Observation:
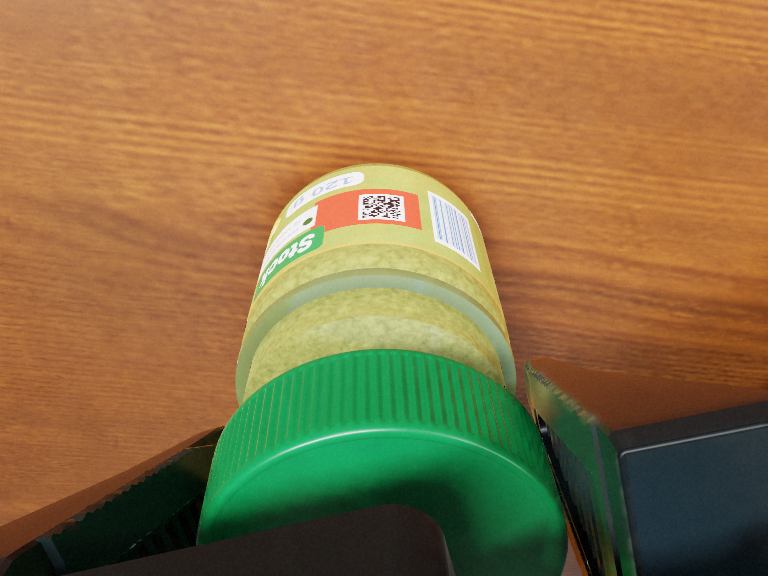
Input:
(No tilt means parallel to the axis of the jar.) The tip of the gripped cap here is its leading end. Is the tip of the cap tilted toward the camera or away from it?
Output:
away
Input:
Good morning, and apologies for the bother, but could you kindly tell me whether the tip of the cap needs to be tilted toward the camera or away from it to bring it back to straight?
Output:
Toward
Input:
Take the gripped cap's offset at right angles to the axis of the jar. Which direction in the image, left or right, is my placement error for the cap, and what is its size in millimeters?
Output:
Right, 1 mm
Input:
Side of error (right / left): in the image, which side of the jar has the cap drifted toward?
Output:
Right
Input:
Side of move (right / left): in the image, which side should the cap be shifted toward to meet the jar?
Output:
Left
